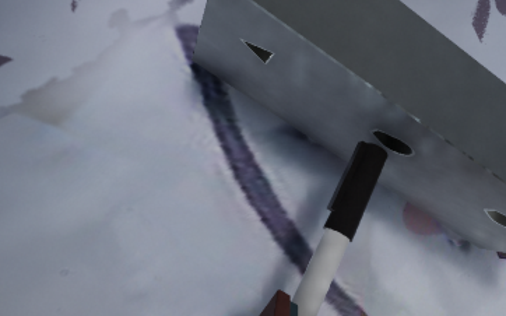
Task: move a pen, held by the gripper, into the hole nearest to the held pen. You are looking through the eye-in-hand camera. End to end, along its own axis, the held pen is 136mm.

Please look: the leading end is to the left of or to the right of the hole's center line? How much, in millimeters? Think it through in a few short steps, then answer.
Leading end at (374, 147), hole at (392, 143)
Gap along the axis ≈ 5.5 mm
Pushed straight in, it lands at (380, 135)
Its miss has a component of 14.0 px to the left
Scale that way ≈ 2.63 px/mm
Offset = 14.0 / 2.63 = 5.3 mm
Answer: 5.3 mm left
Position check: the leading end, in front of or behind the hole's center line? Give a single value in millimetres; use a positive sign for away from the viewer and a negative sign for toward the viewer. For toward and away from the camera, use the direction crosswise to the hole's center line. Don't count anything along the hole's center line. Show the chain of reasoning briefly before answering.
Leading end at (374, 147), hole at (392, 143)
Gap along the axis ≈ 5.5 mm
Pushed straight in, it lands at (380, 135)
Its miss has a component of 1.9 px toward the viewer
Scale that way ≈ 0.86 px/mm
Offset = 1.9 / 0.86 = 2.2 mm
Answer: -2.2
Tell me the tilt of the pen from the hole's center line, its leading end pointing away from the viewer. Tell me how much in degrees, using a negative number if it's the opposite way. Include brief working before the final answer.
If it were straight, the pen would be seen about 72° from end-on
It's seen about 68° from end-on
Its back end leans 72 - 68 = 4° toward the viewer, so its leading end points away from the viewer
Answer: 4
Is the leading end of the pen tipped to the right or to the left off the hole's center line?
left
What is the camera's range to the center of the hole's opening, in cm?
17.0 cm
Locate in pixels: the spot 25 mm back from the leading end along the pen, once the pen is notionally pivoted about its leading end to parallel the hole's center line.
(343, 208)
